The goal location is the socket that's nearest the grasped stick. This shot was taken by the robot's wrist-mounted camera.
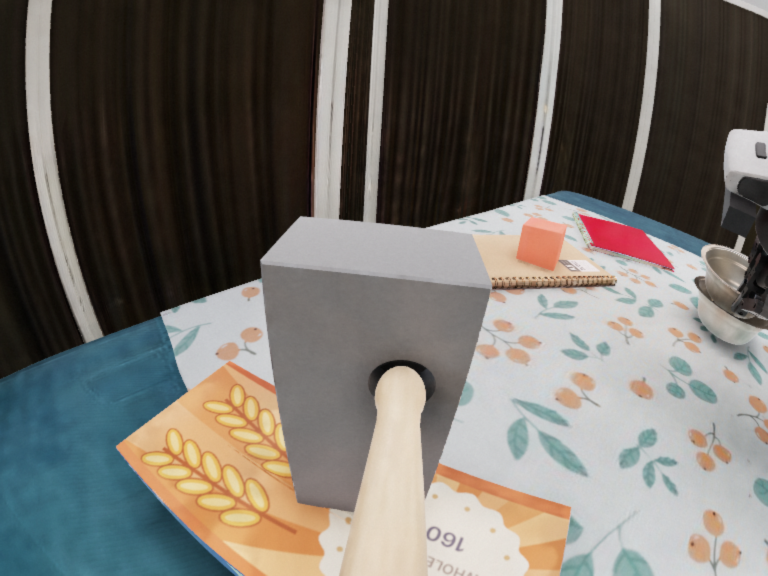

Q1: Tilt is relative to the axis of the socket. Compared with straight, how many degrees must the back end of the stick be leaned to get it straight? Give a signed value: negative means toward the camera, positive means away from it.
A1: -8°
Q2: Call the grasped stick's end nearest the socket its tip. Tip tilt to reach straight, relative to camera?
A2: 8° away from the camera.
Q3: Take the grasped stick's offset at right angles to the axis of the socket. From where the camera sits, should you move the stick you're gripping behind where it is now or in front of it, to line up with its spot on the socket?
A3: Behind
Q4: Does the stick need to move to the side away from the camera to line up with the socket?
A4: Yes
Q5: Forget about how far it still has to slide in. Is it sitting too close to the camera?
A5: Yes
